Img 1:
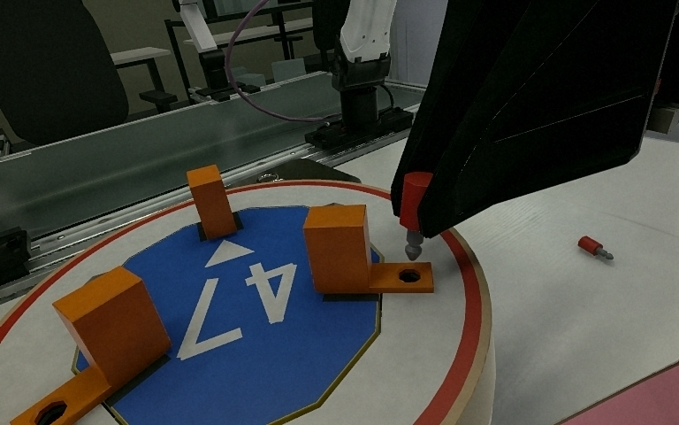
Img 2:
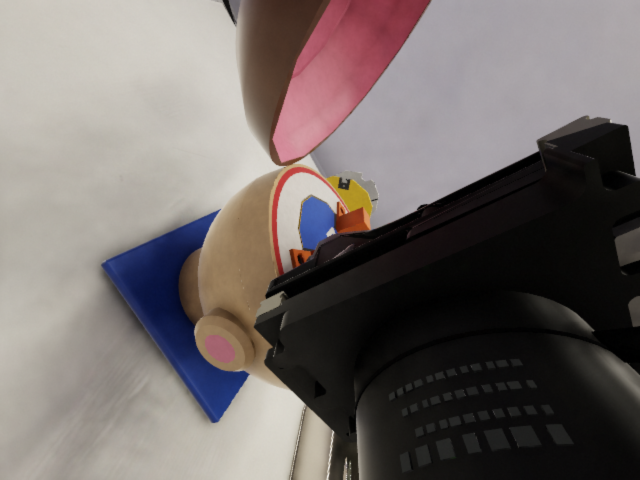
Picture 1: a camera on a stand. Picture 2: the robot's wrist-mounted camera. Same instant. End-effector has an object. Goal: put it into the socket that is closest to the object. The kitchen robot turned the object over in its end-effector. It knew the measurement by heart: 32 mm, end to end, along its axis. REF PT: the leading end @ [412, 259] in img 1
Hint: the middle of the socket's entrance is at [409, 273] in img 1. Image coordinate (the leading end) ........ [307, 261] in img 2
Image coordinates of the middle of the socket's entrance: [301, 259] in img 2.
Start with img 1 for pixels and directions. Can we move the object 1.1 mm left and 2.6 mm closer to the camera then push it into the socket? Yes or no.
No. Swing the object's rear end 8 degrees left and 3 degrees closer to the camera, pivoting on its leading end. Then make that move, and push it straight in.
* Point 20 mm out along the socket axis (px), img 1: [407, 227]
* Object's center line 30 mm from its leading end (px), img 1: [422, 182]
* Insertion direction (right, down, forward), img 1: [0.12, 0.86, 0.49]
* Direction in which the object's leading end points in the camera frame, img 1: [-0.03, 0.88, 0.47]
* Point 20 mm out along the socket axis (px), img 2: [327, 250]
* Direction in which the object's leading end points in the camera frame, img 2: [-0.78, 0.28, 0.56]
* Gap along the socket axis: 4.5 mm
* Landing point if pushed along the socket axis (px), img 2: [301, 263]
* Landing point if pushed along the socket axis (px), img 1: [412, 269]
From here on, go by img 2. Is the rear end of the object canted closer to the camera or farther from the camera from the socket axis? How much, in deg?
Closer, 9 degrees
